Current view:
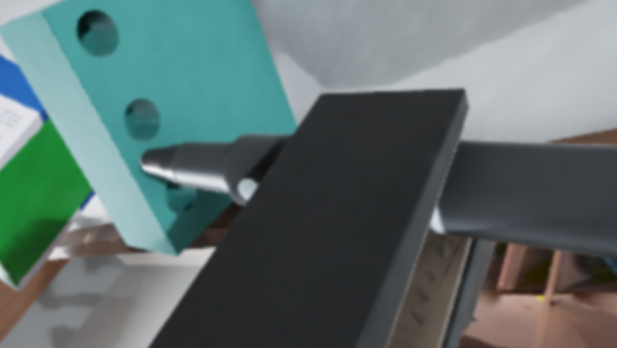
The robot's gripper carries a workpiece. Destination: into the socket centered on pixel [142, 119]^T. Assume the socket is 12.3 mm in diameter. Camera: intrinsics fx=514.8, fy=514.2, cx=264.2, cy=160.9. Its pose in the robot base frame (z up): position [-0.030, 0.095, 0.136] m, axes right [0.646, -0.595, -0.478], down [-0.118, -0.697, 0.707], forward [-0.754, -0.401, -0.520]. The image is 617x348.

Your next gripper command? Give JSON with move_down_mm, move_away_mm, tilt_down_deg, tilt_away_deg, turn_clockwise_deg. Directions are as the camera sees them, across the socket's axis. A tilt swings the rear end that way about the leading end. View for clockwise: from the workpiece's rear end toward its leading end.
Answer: {"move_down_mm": -10.9, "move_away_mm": 8.0, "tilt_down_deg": -2, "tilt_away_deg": -4, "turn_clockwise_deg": 0}
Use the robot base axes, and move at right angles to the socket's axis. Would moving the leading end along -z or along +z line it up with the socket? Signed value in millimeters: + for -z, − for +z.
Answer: 13.2
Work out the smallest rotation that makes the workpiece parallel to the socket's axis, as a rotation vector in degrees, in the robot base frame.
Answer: [0, -1, 4]
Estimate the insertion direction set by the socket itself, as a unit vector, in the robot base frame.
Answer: [-0.98, 0.20, 0.00]
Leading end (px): (141,159)
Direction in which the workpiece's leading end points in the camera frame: [-0.79, -0.06, 0.61]
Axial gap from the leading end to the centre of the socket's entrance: 10.3 mm
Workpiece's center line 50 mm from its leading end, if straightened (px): (292,165)
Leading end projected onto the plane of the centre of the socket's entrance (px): (119,159)
